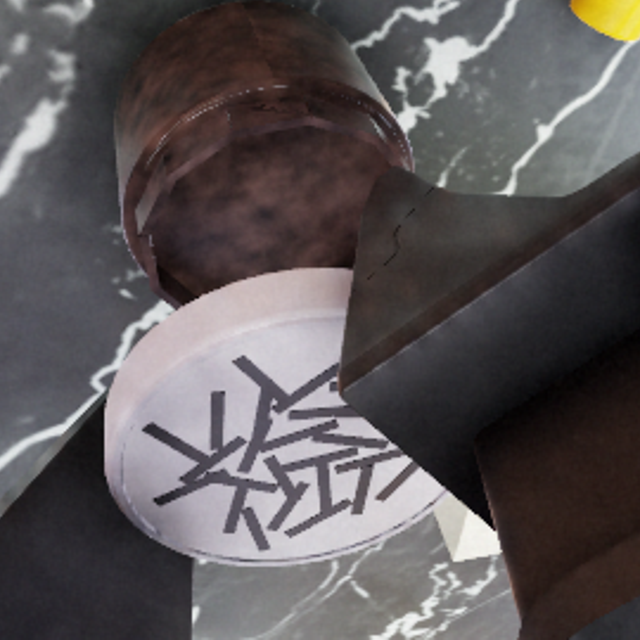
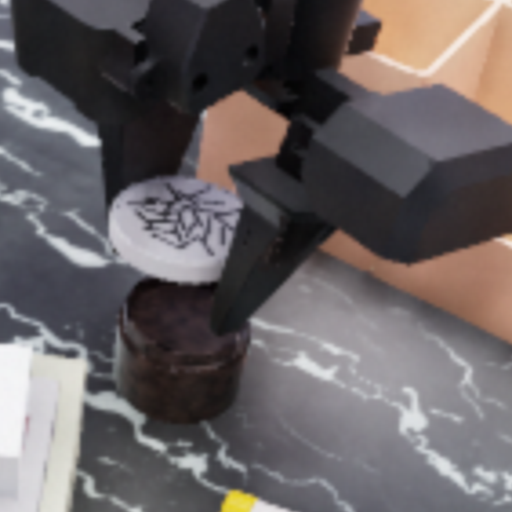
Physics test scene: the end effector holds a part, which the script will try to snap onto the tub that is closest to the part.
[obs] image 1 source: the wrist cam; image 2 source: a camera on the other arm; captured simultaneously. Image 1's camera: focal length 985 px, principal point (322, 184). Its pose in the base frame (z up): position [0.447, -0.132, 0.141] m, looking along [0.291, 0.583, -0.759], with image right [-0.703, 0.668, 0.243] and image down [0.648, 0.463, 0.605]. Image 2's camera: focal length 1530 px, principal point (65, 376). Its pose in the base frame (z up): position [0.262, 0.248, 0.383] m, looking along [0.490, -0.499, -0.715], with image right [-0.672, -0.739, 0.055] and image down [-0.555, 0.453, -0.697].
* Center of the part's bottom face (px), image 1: (294, 404)
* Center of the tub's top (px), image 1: (283, 236)
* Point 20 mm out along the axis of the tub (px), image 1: (315, 334)
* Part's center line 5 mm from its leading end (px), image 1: (300, 435)
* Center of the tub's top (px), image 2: (187, 310)
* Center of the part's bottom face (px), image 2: (182, 238)
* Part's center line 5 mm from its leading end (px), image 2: (184, 226)
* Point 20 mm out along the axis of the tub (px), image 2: (193, 265)
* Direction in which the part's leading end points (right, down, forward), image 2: [-0.08, 0.75, 0.66]
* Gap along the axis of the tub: 27.3 mm
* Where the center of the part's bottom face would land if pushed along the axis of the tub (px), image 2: (173, 300)
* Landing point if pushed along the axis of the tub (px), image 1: (254, 263)
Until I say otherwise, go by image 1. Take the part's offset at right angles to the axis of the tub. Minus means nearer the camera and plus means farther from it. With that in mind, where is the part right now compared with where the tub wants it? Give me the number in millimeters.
+3.5 mm
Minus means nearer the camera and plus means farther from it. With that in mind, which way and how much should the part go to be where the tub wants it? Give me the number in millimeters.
-3.5 mm
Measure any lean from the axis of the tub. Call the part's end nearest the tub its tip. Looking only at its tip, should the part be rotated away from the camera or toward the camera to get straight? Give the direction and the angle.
Toward the camera, 2°
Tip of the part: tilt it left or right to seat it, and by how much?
Left by 4°
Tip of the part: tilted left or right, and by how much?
Right by 4°
